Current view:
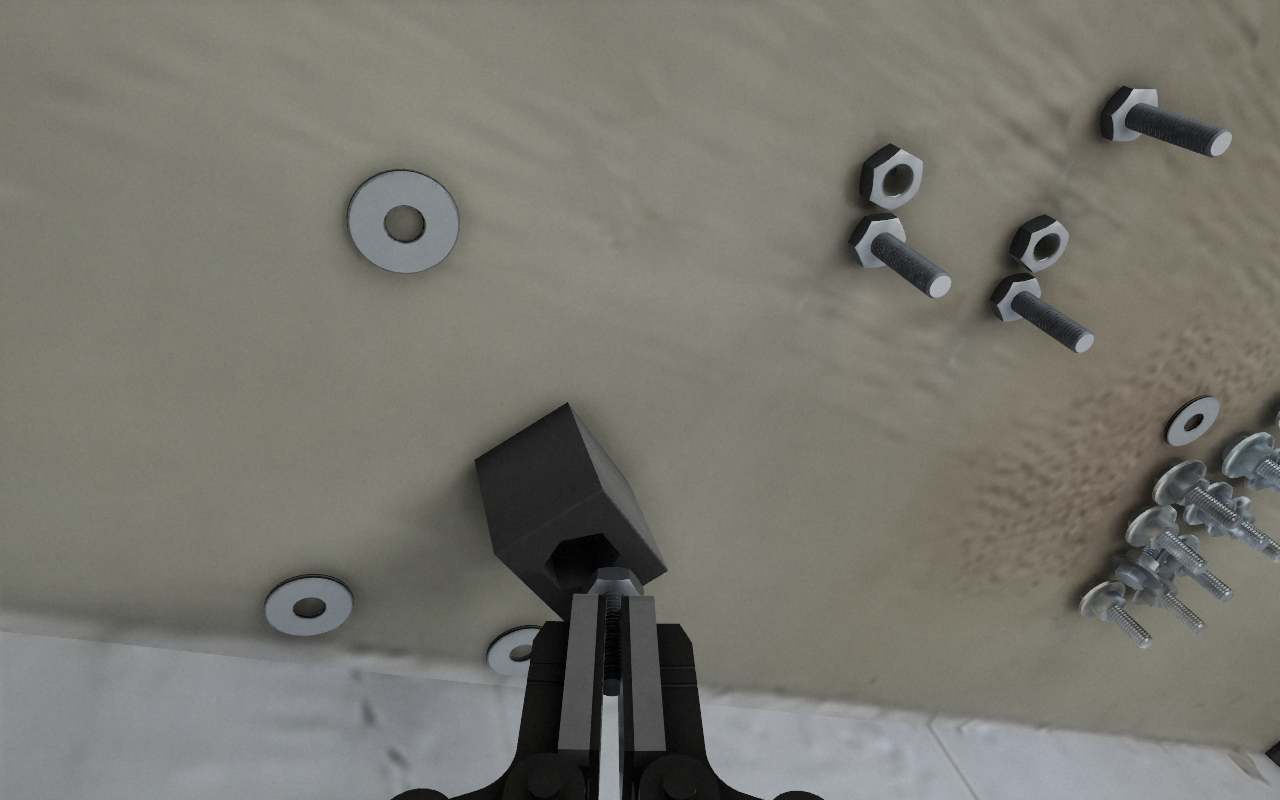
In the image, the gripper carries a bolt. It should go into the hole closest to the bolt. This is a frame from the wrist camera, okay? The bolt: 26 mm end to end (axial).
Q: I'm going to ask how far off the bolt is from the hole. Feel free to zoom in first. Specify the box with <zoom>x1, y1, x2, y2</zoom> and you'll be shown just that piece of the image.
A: <zoom>520, 460, 750, 690</zoom>
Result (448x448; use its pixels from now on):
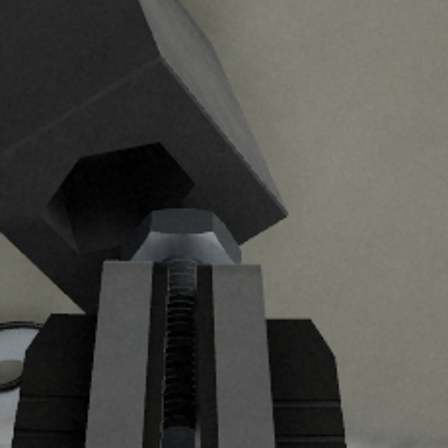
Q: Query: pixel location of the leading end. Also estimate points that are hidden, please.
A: (181, 246)
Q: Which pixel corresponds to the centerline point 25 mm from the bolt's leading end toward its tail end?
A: (179, 430)
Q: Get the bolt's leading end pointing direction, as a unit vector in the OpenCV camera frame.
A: [-0.02, -0.51, 0.86]
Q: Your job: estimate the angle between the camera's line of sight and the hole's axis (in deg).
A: 48 degrees
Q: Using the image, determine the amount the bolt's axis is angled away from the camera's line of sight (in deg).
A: 44 degrees
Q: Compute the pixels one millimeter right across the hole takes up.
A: 9.2
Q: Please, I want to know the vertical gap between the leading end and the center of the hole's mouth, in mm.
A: 3.2 mm
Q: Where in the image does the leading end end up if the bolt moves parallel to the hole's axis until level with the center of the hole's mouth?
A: (173, 226)
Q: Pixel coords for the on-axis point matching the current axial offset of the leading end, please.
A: (125, 220)
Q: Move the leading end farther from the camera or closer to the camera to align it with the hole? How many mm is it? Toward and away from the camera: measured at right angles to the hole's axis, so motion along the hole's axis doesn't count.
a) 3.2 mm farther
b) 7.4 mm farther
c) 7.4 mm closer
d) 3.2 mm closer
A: c
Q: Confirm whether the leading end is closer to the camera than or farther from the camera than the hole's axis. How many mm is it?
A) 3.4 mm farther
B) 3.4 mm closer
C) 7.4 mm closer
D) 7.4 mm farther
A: D
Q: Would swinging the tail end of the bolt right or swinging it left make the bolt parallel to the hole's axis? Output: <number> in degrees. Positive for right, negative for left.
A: +15
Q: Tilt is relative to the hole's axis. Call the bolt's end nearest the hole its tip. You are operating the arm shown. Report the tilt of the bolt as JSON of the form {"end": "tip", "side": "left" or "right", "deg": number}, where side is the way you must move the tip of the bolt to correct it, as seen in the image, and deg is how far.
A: {"end": "tip", "side": "left", "deg": 15}
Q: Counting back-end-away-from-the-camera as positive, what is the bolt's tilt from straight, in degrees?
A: -8 degrees
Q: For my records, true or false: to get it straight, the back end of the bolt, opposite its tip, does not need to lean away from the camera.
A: False
